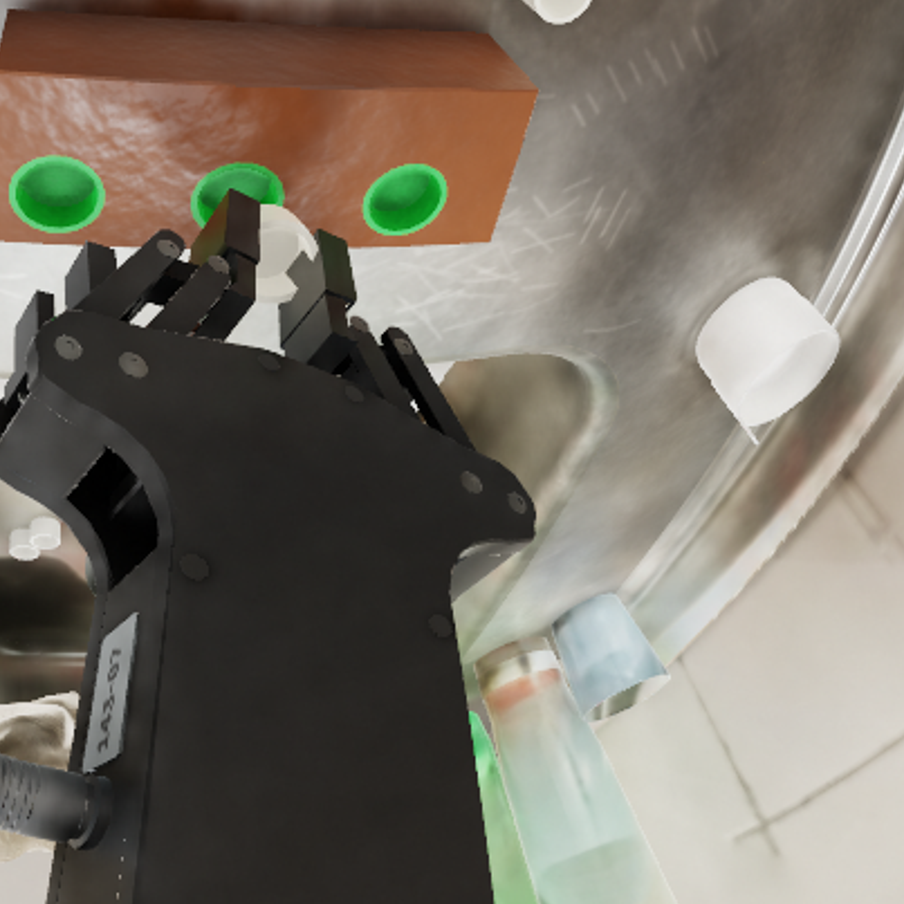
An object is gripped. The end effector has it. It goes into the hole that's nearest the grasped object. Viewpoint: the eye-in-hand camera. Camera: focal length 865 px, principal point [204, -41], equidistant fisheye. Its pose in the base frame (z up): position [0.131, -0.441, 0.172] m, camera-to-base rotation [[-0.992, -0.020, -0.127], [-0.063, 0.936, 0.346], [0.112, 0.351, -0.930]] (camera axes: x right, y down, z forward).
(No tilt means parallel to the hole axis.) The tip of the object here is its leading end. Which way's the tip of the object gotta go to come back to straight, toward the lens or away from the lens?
Toward

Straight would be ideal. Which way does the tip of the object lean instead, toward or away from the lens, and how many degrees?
Away from the lens, 21°

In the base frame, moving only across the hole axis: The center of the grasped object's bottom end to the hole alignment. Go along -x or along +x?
+x

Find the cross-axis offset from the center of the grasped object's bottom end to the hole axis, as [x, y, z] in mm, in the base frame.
[3.0, 1.1, 0.0]

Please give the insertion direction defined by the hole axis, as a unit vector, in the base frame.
[0.00, 0.00, -1.00]

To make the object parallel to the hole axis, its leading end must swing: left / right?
right

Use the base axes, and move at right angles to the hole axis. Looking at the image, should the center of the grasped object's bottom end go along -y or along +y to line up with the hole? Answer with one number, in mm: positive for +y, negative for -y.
1.1

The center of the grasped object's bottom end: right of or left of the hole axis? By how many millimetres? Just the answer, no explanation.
3.2 mm right

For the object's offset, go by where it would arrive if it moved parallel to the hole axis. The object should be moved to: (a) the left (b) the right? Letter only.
a
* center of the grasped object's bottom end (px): [262, 243]
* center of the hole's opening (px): [237, 201]
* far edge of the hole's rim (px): [245, 231]
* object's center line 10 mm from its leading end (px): [271, 256]
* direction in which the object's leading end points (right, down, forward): [-0.12, 0.03, 0.99]
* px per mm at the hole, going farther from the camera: 3.3
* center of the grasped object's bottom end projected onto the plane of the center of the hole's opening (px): [250, 197]
